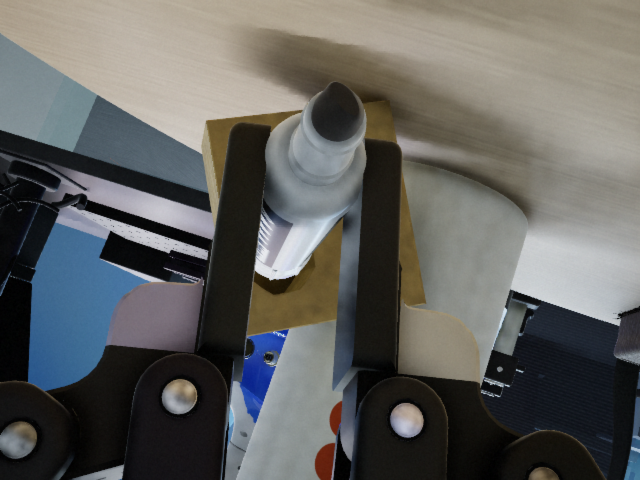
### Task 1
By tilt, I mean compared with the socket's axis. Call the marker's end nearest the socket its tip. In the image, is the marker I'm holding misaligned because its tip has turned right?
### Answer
Yes
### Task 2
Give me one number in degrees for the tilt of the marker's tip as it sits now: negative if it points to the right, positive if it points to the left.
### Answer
-4.7°
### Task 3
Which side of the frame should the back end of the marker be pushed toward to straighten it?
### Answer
Right
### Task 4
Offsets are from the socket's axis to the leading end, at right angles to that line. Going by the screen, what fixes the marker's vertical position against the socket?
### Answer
Bring it lower
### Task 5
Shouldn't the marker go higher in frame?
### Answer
No
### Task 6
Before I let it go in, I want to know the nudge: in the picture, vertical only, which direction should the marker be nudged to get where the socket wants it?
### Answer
Down
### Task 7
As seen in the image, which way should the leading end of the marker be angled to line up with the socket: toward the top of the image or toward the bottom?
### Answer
top
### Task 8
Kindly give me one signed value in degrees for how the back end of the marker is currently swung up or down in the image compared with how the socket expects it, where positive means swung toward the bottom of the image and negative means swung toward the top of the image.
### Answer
-2.8°
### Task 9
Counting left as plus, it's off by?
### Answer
7 mm
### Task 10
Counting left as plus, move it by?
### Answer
-7 mm
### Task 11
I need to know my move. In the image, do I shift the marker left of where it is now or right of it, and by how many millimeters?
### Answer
Right of it, 7 mm
